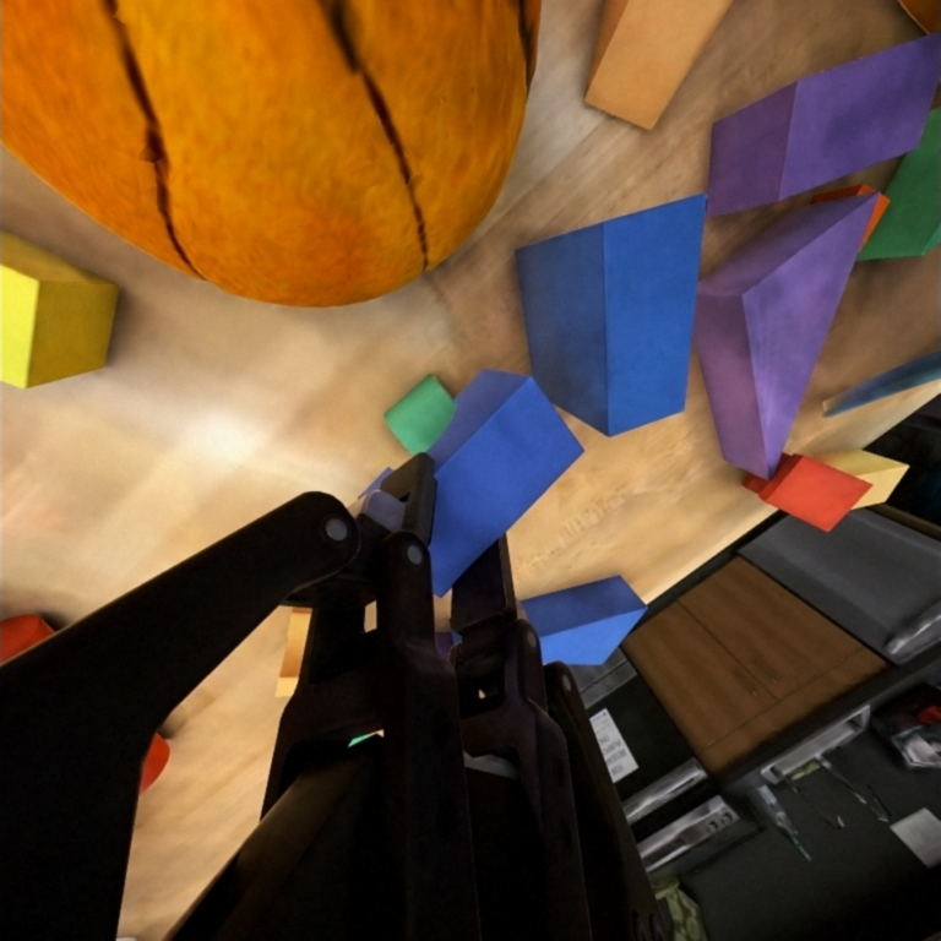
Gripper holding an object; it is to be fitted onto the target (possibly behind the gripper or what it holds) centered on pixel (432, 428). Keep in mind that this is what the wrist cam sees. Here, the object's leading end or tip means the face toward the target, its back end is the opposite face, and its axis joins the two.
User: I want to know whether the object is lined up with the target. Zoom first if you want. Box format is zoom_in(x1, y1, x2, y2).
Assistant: zoom_in(320, 370, 620, 670)
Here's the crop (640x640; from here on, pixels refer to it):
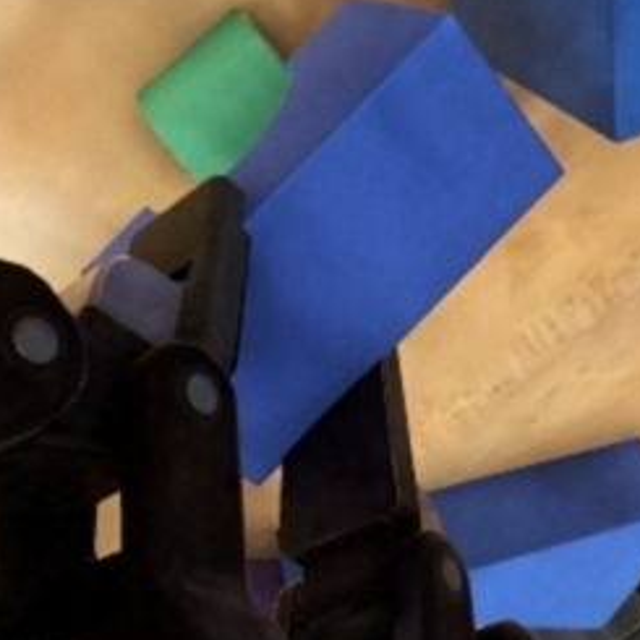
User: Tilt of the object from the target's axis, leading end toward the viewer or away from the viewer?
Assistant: away
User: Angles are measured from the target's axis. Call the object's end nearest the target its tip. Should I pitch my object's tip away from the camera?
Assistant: No.
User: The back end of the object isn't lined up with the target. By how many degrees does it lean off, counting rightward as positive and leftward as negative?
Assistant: +8°
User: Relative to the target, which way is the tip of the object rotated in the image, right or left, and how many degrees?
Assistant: Left, 8 degrees
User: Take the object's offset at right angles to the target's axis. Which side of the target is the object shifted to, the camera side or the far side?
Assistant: The far side, 2 mm.
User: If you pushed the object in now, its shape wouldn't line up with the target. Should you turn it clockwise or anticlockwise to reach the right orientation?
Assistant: Turn it clockwise.
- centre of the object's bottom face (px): (276, 193)
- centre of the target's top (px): (241, 125)
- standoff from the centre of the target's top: 38 mm
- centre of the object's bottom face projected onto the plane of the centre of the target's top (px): (247, 128)
